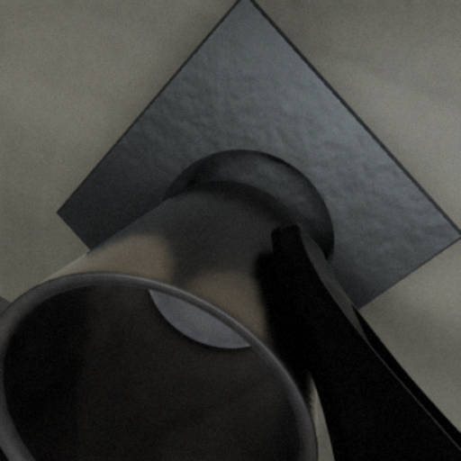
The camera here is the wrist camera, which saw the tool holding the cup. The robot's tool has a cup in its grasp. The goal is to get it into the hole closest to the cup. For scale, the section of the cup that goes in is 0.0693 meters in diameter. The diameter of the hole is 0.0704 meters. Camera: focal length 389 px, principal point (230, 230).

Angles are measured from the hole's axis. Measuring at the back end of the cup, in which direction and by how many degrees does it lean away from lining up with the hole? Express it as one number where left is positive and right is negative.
-2°

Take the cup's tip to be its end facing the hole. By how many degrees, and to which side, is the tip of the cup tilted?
2° to the left

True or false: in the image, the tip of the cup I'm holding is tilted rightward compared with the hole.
False

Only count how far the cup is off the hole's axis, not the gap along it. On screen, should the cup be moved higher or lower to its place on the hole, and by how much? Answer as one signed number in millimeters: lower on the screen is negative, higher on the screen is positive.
+10.1 mm

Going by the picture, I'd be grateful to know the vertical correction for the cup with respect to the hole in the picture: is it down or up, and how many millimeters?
Up, 10.1 mm

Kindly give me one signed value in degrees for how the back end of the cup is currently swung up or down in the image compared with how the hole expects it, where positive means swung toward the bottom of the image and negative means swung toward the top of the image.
+5°

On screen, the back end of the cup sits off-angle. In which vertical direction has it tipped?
Down

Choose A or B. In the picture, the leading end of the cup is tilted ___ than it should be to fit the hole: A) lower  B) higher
B

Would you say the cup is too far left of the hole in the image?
Yes

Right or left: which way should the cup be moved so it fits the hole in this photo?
right
